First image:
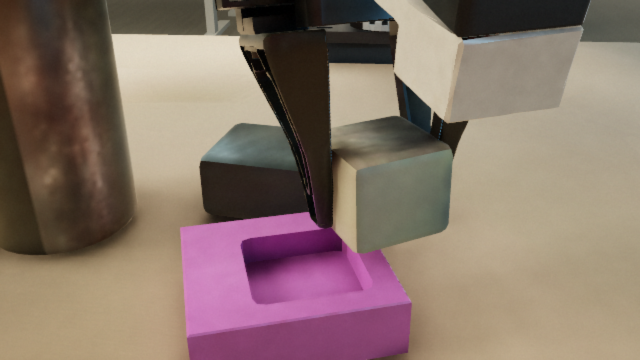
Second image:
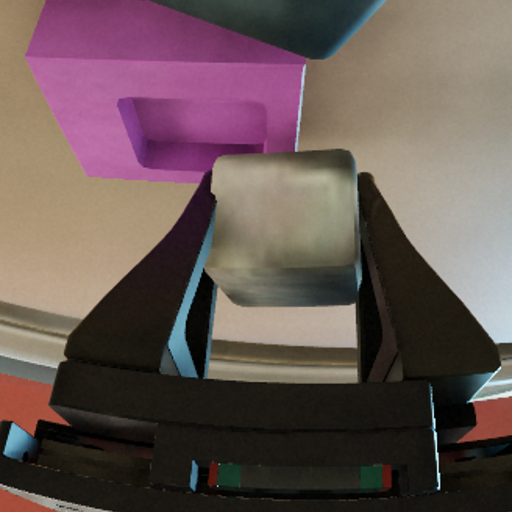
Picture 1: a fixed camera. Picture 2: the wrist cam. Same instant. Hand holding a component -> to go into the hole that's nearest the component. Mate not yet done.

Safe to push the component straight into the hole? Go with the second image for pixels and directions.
Not yet. Roll the component 10 degrees clockwise, as seen from its tail end. Move the component 29.9 mm left and 1.9 mm farther from the camera. Then guide it straight in.
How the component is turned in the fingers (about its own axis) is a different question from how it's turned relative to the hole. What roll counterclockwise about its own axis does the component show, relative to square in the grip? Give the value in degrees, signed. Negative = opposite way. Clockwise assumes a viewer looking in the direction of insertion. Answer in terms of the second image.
8
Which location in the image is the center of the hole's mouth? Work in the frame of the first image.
[303, 262]
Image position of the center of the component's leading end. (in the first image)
[378, 221]
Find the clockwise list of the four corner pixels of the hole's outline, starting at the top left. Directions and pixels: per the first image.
[239, 239], [344, 226], [376, 288], [253, 306]
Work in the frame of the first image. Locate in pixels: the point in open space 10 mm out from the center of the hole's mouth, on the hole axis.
[303, 240]
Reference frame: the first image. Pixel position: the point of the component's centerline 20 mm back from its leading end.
[379, 175]
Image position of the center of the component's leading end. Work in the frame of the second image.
[291, 180]
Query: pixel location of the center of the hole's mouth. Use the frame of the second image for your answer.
[196, 139]
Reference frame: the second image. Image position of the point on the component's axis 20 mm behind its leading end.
[289, 241]
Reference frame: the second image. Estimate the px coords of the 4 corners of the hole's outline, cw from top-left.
[113, 96], [267, 101], [266, 173], [140, 168]
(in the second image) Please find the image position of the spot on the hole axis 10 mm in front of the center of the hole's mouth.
[193, 167]
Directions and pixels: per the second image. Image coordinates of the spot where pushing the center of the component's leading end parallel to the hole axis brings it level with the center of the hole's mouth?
[291, 141]
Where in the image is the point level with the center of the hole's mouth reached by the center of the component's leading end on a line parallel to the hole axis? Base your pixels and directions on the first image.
[377, 251]
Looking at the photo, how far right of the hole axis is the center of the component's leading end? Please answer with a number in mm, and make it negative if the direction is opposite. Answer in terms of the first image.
28.9
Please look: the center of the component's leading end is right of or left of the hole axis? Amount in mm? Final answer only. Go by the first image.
28.9 mm right
